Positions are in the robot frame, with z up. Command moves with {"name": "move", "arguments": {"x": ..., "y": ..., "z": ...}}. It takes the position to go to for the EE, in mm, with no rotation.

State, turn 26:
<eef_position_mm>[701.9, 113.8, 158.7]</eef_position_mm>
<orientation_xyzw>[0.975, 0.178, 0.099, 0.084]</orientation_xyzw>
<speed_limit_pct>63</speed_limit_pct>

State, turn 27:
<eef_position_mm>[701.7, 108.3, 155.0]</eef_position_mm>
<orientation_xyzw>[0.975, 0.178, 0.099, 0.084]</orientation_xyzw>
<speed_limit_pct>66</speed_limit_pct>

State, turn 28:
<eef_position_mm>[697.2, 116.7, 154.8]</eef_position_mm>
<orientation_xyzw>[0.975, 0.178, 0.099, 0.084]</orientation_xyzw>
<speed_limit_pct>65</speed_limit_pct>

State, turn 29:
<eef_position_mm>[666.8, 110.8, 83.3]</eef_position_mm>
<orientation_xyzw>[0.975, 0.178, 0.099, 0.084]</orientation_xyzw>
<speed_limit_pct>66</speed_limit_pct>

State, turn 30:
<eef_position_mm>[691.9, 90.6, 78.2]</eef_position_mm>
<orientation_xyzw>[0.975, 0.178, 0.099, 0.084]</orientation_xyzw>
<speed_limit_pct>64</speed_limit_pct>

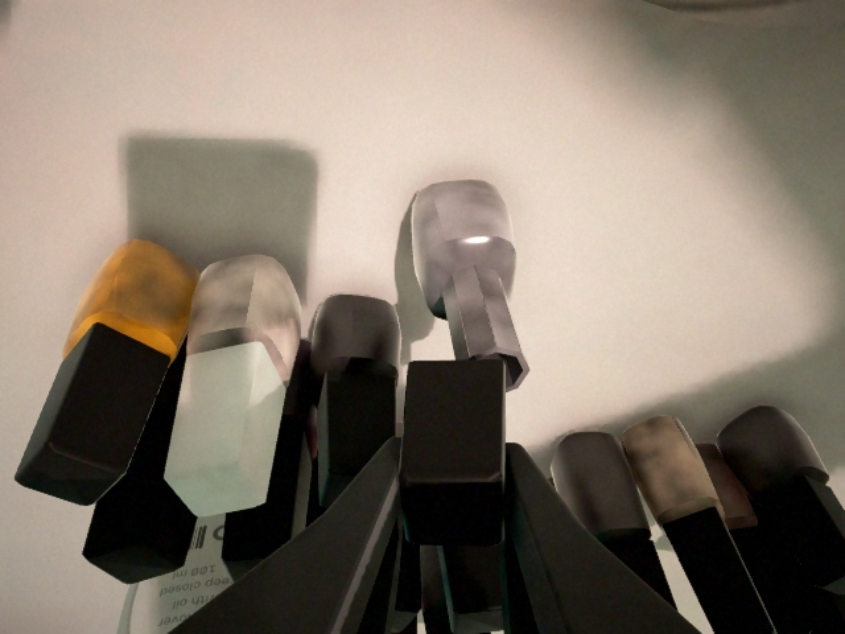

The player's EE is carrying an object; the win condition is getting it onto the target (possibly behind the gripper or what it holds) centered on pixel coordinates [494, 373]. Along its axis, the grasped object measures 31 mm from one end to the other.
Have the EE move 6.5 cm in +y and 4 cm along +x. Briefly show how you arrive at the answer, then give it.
Now at [691.9, 90.6, 78.2]
Move by [40.0, 65.0, 0.0]
x: 691.9 + 40.0 = 731.9
y: 90.6 + 65.0 = 155.6
z: 78.2 + 0.0 = 78.2
So: {"name": "move", "arguments": {"x": 731.9, "y": 155.6, "z": 78.2}}
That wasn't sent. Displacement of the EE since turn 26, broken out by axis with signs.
[-10.0, -23.2, -80.5]
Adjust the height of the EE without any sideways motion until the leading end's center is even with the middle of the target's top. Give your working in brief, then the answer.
Now at [691.9, 90.6, 78.2]
Move by [0.0, 0.0, -4.1]
x: 691.9 + 0.0 = 691.9
y: 90.6 + 0.0 = 90.6
z: 78.2 - 4.1 = 74.1
So: {"name": "move", "arguments": {"x": 691.9, "y": 90.6, "z": 74.1}}
